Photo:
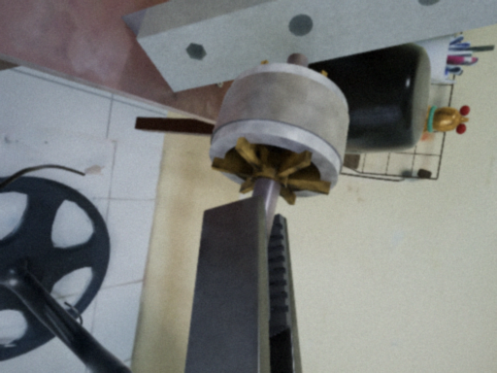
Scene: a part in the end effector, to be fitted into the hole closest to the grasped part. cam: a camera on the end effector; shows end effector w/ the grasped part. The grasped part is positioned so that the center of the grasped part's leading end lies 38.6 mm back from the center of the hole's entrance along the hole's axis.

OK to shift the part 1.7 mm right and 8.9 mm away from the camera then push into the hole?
Not yet. Swing the part's rear end 11° right and 4° towards the camera, pivoting on its leading end. Then make that move, and guide it straight in.
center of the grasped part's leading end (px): (297, 61)
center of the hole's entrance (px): (300, 25)
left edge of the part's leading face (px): (287, 61)
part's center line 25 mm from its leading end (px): (287, 105)
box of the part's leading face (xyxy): [287, 53, 308, 69]
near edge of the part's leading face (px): (297, 52)
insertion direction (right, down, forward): [0.07, -0.88, 0.47]
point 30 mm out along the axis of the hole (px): (301, 64)
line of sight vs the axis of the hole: 35°
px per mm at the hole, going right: 1.9
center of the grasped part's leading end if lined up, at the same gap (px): (301, 76)
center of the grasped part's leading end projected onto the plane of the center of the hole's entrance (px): (297, 10)
